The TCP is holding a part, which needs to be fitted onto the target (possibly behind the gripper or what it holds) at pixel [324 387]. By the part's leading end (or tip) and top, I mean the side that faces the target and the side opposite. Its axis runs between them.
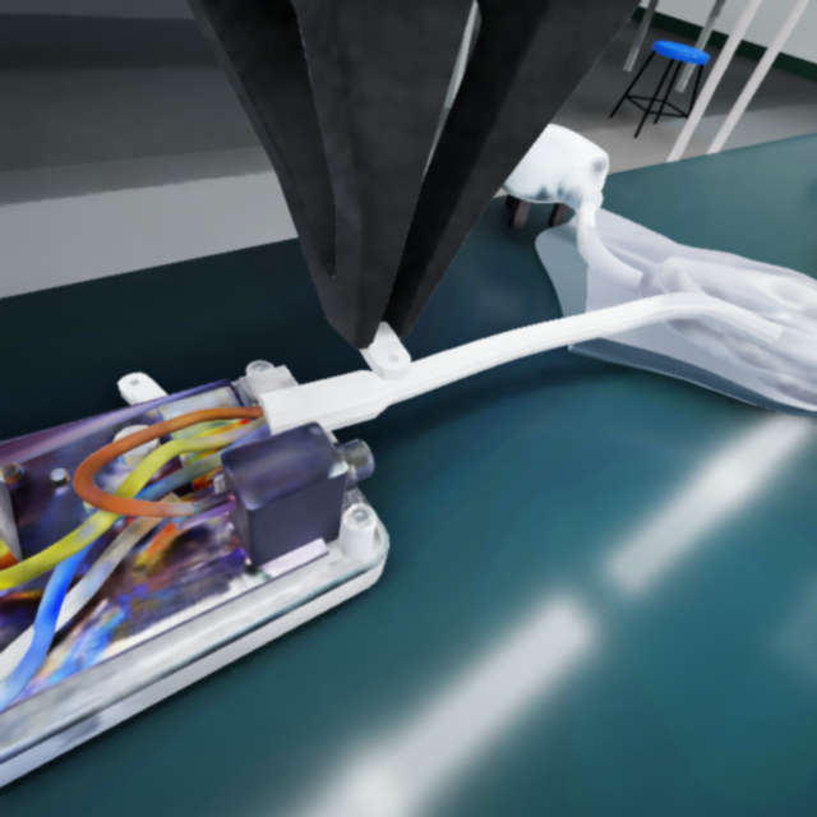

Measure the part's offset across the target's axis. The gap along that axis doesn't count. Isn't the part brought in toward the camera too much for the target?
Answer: No

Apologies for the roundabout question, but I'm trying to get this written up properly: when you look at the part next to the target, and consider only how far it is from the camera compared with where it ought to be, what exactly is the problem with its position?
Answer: It's too far from the camera

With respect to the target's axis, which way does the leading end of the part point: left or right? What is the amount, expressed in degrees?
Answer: Left, 1 deg
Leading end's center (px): [376, 347]
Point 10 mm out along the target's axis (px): [326, 353]
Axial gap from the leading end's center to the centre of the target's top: 10 mm
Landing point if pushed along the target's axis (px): [371, 381]
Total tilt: 1 deg
